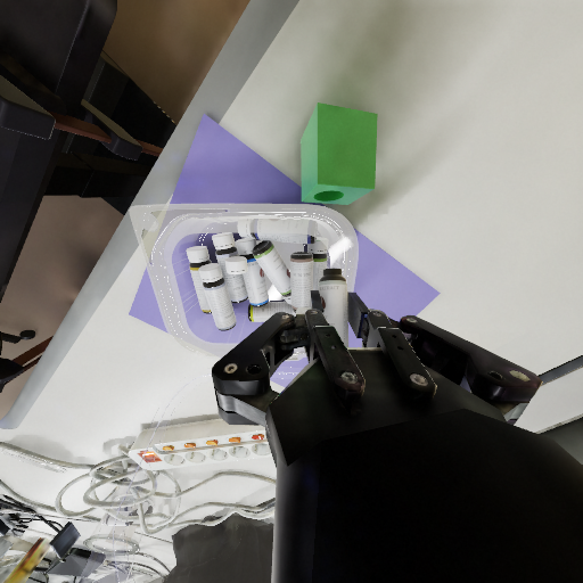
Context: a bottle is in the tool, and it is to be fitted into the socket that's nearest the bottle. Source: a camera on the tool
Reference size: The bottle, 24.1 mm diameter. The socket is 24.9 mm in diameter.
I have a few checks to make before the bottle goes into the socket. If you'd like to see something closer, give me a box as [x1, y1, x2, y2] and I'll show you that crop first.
[200, 160, 430, 390]
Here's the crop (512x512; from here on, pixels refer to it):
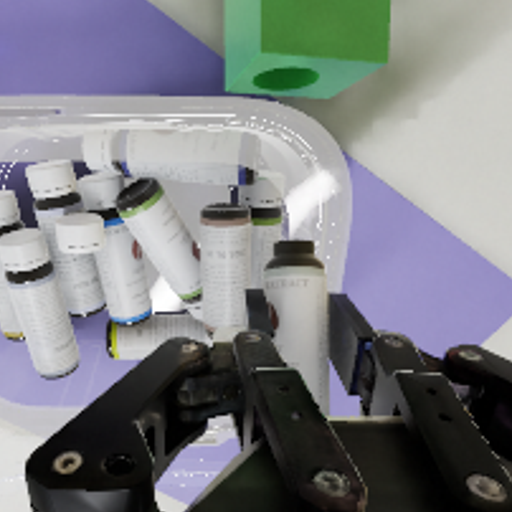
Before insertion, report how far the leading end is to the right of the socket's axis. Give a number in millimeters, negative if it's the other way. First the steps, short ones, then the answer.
Leading end at (293, 244), socket at (285, 79)
Gap along the axis ≈ 61.7 mm
Pushed straight in, it lands at (295, 75)
Its miss has a component of 10.3 px to the right
Scale that way ≈ 2.75 px/mm
Offset = 10.3 / 2.75 = 3.7 mm
=> 3.7
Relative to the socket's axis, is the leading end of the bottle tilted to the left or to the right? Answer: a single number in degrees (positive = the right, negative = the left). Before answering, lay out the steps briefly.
Leading end at (293, 244)
30 mm back along its center line: (294, 322)
If it were straight, that would be at (292, 321)
The difference has a component of 1.8 px to the right
At about 2.66 px/mm, that's 1.8 / 2.66 = 0.7 mm
Its tail end leans asin(0.7 / 30) = 1° that way, so its leading end points to the left
=> -1
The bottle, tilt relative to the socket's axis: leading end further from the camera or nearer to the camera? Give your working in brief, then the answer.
If it were straight, the bottle would be seen about 91° from end-on
It's seen about 77° from end-on
Its tail end leans 91 - 77 = 14° nearer to the camera, so its leading end points further from the camera
=> Further
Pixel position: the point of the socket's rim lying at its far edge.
(285, 90)
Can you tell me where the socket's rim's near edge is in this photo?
(284, 67)
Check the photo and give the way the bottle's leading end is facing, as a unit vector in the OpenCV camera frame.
[0.01, -0.99, 0.13]
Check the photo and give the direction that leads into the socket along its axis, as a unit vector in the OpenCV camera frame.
[-0.01, -0.99, -0.12]
